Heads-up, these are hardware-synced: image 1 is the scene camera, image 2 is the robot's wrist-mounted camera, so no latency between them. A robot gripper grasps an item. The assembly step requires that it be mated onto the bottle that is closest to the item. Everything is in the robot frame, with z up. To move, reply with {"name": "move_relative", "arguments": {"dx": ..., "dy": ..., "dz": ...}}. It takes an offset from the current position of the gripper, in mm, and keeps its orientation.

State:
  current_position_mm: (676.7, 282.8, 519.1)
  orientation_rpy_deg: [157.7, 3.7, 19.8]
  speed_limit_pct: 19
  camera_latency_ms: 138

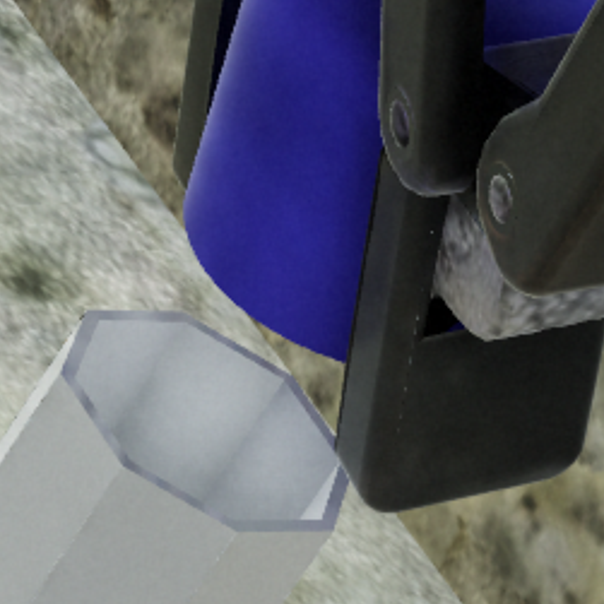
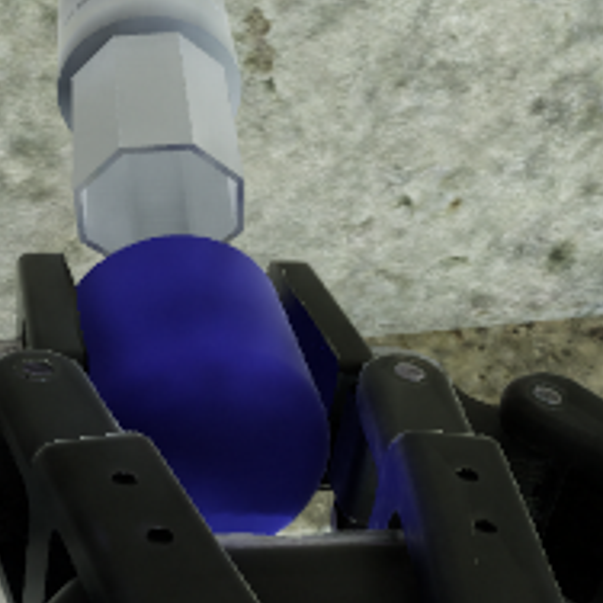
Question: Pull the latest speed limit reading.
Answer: 19%
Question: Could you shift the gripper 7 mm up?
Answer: {"name": "move_relative", "arguments": {"dx": 0.0, "dy": 0.0, "dz": 7.0}}
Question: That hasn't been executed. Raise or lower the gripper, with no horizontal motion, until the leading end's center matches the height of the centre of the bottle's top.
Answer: {"name": "move_relative", "arguments": {"dx": 0.0, "dy": 0.0, "dz": -21.4}}
